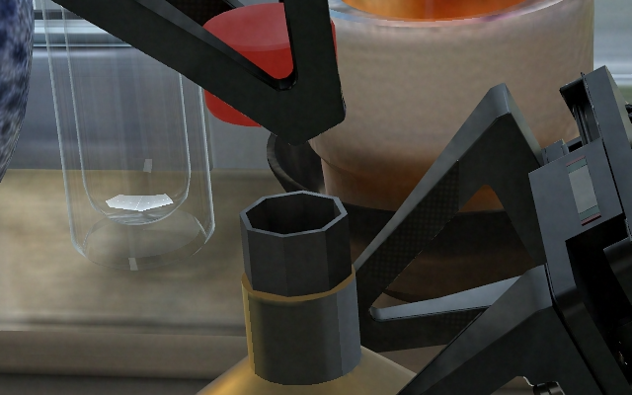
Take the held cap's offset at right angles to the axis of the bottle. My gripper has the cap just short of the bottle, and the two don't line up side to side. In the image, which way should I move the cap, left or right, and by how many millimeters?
Right, 2.5 mm
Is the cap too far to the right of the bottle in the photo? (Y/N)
N
